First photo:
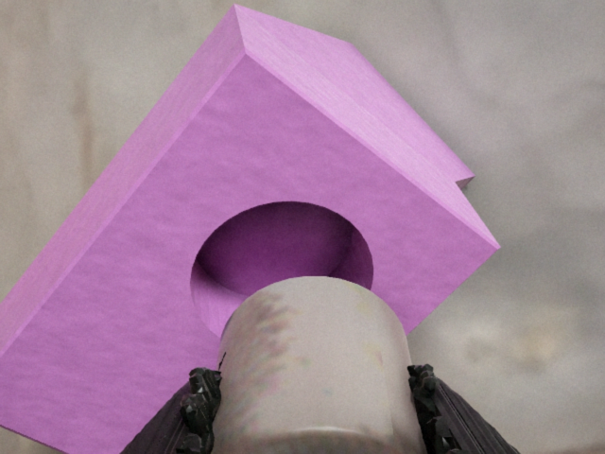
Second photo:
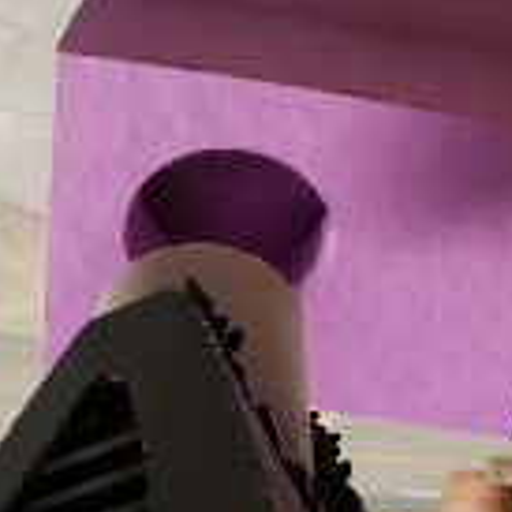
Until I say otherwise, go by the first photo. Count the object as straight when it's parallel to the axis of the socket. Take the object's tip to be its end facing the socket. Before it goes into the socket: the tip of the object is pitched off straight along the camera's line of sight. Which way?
Away from the lens
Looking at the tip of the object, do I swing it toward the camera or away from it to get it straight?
Toward
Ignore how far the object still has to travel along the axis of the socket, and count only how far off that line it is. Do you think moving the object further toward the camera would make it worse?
Yes
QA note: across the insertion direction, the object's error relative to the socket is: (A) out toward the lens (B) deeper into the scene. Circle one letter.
A
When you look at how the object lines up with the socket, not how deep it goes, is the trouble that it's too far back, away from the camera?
No
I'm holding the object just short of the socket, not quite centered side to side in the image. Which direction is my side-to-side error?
Rightward.
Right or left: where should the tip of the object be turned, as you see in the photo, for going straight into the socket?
left
